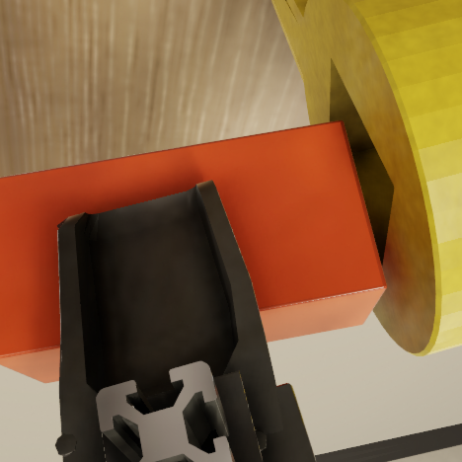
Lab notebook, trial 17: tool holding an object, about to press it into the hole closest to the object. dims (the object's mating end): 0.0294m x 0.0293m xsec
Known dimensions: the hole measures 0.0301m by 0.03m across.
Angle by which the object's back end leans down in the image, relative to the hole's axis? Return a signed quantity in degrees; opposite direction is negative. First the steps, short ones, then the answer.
Leading end at (354, 227)
50 mm back along its center line: (74, 277)
If it were straight, that would be at (76, 302)
The difference has a component of 24.3 px up in the image
At about 5.83 px/mm, that's 24.3 / 5.83 = 4.2 mm
Its back end leans asin(4.2 / 50) = 5° that way, so its leading end points down in the image
Final answer: -5
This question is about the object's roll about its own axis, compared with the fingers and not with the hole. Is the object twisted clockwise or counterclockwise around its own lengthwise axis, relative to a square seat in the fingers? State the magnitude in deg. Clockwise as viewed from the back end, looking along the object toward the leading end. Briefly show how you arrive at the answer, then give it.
Across its leading end, its midline runs from (336, 154) to (375, 308)
Square in the fingers, that would run from (335, 160) to (376, 304)
So it's rolled about 9° clockwise
Final answer: 9 deg clockwise
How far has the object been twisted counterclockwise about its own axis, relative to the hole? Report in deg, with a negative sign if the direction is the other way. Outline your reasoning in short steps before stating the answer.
Across its leading end, its midline runs from (336, 154) to (375, 308)
Matched to the hole, that would run from (335, 164) to (377, 301)
So it's rolled about 14° clockwise
Final answer: -14
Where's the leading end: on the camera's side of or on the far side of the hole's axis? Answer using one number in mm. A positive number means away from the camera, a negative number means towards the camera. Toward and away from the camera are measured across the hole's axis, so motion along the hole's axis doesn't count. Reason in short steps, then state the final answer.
Leading end at (354, 227), hole at (356, 171)
Gap along the axis ≈ 3.5 mm
Pushed straight in, it lands at (373, 222)
Its miss has a component of 2.6 px towards the camera
Scale that way ≈ 1.35 px/mm
Offset = 2.6 / 1.35 = 1.9 mm
Final answer: -1.9
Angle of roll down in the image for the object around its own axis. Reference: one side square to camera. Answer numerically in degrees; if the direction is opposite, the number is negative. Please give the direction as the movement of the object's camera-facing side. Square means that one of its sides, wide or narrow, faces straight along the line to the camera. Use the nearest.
-18
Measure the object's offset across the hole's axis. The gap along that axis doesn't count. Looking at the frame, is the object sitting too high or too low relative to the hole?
Too low
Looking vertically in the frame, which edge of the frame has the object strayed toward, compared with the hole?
The bottom edge
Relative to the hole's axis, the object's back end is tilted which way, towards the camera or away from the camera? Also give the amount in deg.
2 deg away
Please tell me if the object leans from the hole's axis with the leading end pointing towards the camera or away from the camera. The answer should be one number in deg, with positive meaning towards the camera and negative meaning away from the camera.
2
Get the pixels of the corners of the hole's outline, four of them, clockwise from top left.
(330, 56), (394, 186), (380, 280), (328, 159)
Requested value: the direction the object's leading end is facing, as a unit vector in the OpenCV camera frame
[0.98, -0.17, 0.05]
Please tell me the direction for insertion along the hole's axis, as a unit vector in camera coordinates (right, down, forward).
[0.96, -0.25, 0.09]
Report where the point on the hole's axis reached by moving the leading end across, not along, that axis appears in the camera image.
(338, 175)
